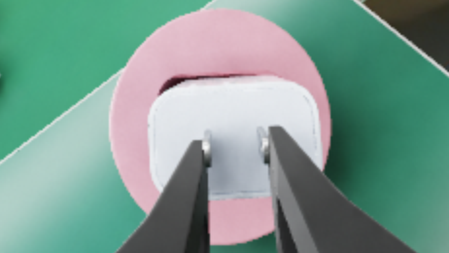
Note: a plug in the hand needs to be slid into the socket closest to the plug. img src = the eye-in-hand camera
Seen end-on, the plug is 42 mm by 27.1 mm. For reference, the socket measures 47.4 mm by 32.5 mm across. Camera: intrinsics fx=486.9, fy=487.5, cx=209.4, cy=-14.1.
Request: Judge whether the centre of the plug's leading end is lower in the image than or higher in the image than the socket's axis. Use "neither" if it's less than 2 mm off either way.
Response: neither

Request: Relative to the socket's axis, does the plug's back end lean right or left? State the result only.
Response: Left

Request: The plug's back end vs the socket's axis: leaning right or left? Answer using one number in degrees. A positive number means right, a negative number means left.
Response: -14

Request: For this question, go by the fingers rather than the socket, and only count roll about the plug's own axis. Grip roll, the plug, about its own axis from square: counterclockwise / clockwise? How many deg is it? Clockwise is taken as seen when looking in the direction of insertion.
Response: Counterclockwise, 1°

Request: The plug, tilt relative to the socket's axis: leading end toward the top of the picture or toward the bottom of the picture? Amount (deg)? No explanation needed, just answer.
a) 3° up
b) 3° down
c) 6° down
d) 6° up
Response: d

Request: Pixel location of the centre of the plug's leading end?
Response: (231, 119)

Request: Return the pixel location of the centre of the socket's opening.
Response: (226, 119)

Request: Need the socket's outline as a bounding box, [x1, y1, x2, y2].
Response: [155, 67, 296, 177]

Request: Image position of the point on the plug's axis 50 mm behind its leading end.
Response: (235, 146)

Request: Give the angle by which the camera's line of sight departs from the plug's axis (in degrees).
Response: 7°

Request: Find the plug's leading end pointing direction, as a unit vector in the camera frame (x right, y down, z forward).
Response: [0.03, 0.14, 0.99]

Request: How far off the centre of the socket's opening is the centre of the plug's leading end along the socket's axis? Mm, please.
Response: Hard to tell when looking along the axis: roughly 0 to 12 mm. A look from the side would help.

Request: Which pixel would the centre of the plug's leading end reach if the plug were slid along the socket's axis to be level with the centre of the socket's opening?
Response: (226, 119)
